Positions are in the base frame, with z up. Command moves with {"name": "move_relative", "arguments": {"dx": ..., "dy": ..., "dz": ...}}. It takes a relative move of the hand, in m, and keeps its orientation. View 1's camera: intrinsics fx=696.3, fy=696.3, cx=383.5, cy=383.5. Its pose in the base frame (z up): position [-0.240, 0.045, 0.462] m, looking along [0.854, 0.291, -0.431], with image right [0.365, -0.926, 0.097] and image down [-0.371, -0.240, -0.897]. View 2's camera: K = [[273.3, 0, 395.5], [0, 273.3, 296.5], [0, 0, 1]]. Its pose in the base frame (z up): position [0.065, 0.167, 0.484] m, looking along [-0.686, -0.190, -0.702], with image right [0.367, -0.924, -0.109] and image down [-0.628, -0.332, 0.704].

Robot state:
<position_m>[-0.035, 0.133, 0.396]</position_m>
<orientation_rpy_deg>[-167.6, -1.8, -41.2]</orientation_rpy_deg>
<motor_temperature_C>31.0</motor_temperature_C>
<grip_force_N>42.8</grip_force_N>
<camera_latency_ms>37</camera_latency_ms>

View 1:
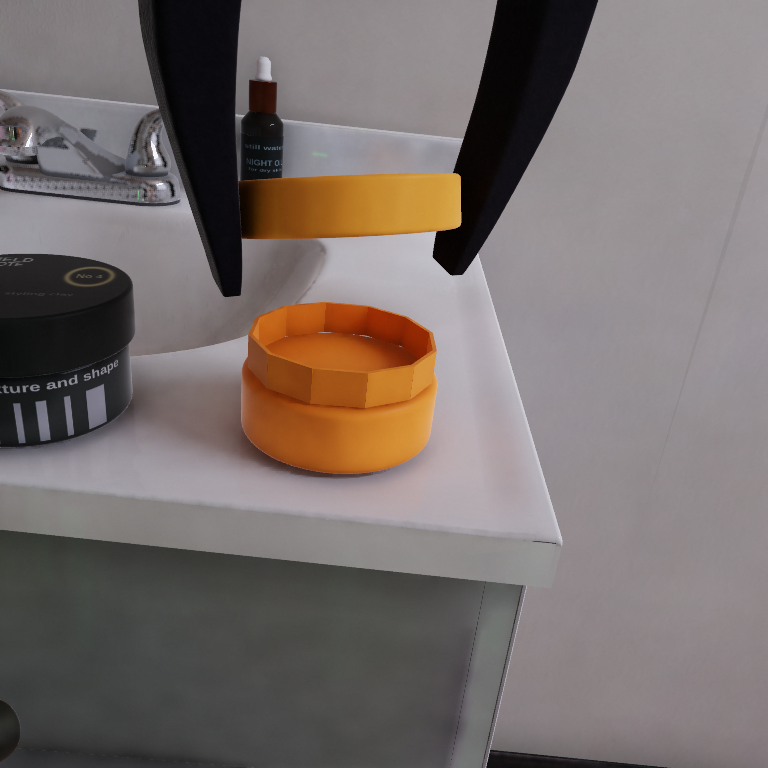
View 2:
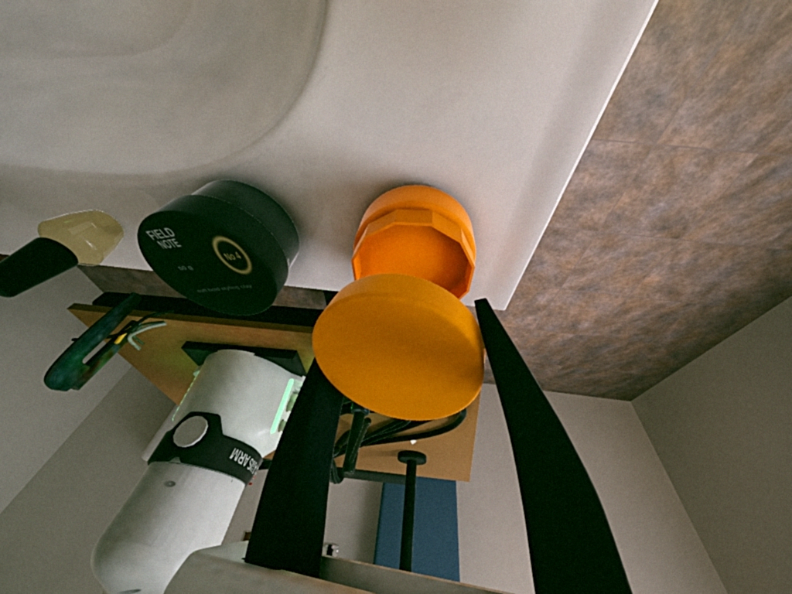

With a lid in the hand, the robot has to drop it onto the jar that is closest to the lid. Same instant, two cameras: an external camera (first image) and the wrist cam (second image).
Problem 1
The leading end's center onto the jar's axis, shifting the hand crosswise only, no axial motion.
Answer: {"name": "move_relative", "arguments": {"dx": 0.008, "dy": 0.001, "dz": 0.000}}
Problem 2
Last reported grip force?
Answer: 42.8 N
